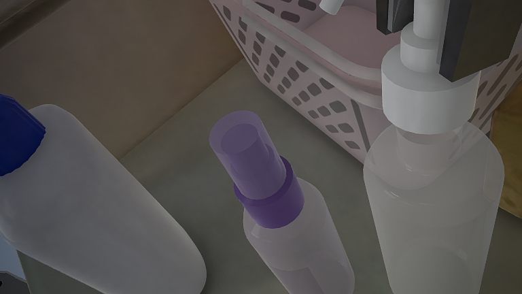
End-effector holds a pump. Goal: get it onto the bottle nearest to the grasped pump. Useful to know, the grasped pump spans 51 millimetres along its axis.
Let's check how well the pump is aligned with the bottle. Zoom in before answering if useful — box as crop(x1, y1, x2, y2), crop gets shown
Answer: crop(242, 0, 522, 280)
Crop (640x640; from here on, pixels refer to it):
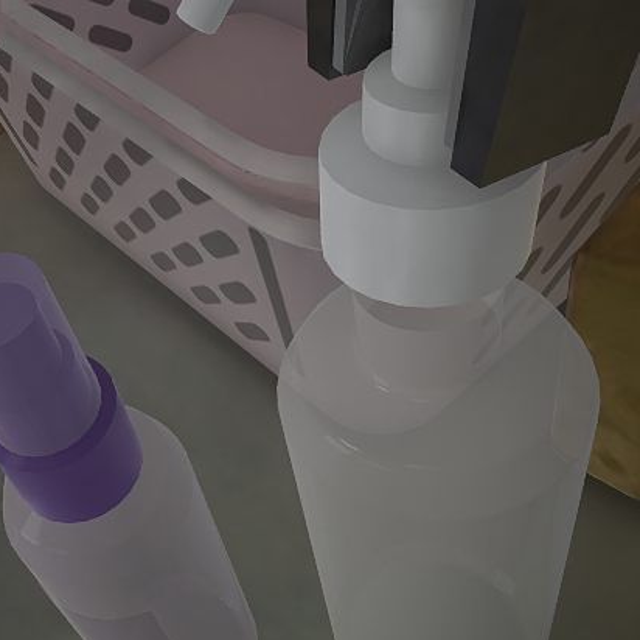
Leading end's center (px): (422, 241)
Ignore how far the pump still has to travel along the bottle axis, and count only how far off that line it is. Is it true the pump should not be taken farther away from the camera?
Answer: Yes
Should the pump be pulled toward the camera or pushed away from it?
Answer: pulled
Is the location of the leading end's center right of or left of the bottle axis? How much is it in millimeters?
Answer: 0 mm
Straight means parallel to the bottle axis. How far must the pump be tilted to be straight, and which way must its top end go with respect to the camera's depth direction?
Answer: 6 degrees, top end toward the camera
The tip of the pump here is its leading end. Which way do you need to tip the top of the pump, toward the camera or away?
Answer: toward
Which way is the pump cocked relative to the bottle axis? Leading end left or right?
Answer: Left
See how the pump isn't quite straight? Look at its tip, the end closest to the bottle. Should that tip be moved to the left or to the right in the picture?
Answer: Right
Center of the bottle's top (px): (427, 335)
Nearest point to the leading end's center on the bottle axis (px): (425, 244)
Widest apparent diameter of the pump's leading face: 210 px
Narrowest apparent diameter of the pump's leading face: 132 px
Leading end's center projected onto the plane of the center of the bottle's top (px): (425, 331)
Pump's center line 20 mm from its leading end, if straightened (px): (419, 121)
